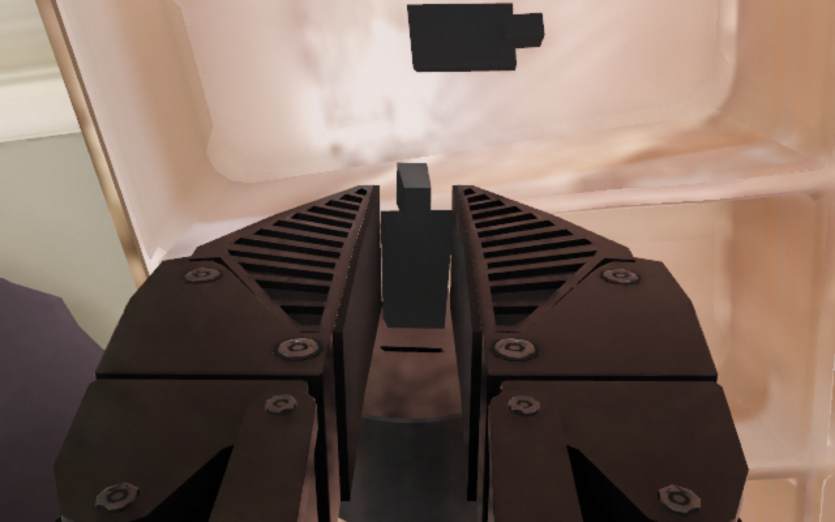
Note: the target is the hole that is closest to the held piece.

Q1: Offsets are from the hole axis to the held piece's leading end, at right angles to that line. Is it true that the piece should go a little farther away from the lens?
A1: Yes

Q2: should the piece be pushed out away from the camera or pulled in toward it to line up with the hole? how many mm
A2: pushed out away from the camera, 1.6 mm

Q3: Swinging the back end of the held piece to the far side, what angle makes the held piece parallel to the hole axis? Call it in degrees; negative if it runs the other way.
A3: +13

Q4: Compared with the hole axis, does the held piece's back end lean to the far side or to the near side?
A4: Near side

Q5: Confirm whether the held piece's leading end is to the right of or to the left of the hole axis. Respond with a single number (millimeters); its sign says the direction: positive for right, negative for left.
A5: +0.5

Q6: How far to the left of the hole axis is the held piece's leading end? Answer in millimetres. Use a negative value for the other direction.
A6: -0.5

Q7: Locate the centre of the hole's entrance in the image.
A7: (412, 349)

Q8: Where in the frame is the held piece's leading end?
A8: (414, 329)

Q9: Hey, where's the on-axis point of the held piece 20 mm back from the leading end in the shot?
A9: (415, 257)

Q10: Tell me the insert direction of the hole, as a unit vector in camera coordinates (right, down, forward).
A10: [0.00, 0.92, 0.40]

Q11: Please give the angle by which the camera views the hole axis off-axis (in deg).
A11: 59

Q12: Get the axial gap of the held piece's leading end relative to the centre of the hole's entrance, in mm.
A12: 6.2

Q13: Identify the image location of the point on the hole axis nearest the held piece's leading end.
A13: (412, 325)

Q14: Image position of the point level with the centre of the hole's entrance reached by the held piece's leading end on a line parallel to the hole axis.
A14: (414, 353)
